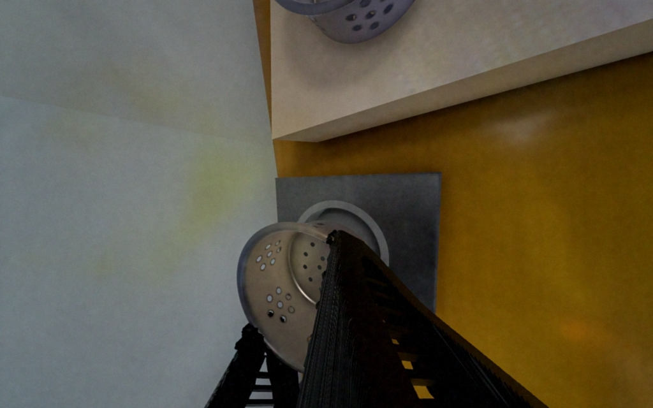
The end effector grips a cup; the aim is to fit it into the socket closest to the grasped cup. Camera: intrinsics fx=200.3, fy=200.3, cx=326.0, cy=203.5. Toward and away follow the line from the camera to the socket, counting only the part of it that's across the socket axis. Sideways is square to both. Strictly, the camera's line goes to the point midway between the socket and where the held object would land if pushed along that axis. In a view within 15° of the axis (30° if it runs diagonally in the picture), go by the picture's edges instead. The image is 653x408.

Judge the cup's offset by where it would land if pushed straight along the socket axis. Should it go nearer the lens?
No
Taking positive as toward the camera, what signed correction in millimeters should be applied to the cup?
-7.5 mm
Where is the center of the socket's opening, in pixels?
[335, 251]
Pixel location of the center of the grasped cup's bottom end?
[329, 267]
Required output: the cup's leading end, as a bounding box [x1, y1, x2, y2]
[288, 219, 379, 312]
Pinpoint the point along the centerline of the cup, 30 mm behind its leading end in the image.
[304, 296]
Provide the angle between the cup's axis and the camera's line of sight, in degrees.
36°
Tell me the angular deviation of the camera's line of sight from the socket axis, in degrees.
32°
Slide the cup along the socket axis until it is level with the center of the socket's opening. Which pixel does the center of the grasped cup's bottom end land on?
[346, 251]
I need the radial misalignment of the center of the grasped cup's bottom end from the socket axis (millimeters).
9.0 mm
